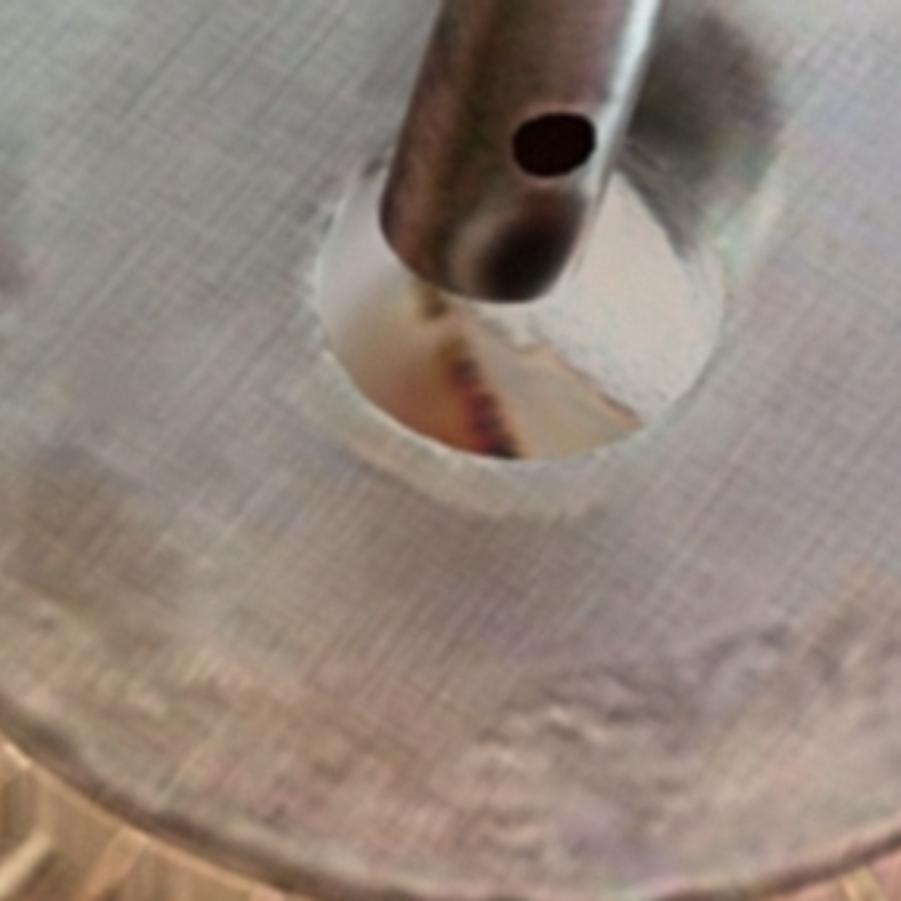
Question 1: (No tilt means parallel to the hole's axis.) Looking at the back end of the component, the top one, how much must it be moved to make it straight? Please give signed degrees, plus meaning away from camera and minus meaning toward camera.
-17°
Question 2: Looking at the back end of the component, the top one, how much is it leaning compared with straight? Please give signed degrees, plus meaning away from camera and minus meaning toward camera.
+17°
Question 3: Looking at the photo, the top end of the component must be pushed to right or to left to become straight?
left
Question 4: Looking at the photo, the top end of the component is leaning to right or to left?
right
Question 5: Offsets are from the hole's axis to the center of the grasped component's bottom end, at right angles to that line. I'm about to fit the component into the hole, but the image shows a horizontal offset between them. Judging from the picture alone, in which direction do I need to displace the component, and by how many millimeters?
Right, 3 mm.
